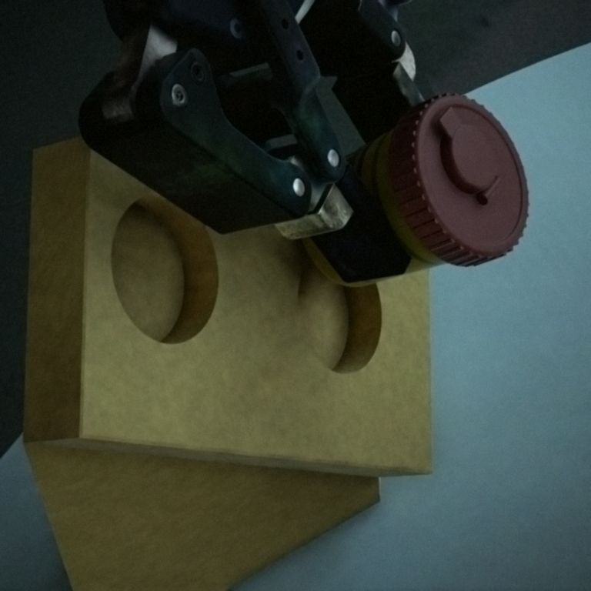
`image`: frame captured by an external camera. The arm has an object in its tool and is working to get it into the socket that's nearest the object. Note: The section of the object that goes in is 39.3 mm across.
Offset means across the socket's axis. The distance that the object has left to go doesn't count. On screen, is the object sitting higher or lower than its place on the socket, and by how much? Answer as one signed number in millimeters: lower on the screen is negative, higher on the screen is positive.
+23.9 mm
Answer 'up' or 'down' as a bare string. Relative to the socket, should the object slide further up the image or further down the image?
down
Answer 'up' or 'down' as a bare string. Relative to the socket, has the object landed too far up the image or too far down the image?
up
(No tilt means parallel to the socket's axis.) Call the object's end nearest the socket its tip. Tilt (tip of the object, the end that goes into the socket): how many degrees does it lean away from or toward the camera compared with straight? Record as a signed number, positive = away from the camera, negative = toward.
5°
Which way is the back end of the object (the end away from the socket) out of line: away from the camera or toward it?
Toward it
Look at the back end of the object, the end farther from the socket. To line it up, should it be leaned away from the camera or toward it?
Away
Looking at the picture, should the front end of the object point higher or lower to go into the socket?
higher
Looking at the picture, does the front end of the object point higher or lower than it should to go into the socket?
lower
